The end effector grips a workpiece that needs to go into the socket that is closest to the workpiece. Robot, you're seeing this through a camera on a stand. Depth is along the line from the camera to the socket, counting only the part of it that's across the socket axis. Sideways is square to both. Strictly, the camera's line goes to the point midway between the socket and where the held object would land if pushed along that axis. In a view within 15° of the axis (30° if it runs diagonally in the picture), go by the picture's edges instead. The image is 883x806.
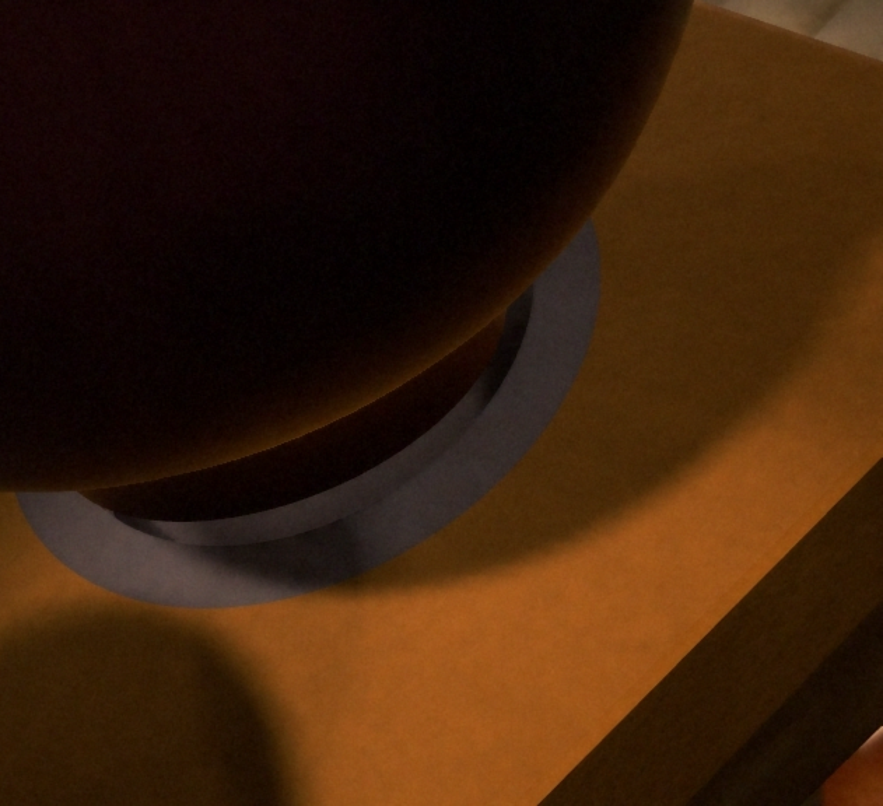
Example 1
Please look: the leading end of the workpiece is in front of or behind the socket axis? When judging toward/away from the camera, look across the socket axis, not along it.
in front
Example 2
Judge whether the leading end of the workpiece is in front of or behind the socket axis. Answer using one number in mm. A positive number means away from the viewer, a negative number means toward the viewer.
-29.7
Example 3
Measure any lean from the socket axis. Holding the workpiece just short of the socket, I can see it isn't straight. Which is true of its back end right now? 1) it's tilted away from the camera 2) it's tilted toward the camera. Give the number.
1
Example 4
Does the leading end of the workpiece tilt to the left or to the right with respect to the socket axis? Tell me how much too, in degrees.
8° left
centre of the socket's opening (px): (285, 327)
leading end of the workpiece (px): (272, 350)
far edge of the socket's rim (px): (206, 200)
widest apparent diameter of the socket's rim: 511 px
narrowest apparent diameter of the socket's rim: 344 px
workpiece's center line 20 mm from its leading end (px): (204, 192)
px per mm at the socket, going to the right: 7.3
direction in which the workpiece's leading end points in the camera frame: [0.30, 0.75, 0.59]
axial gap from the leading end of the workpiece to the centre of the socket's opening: 24.9 mm
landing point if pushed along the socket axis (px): (352, 478)
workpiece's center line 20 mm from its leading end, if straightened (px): (190, 220)
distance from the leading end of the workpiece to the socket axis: 29.8 mm
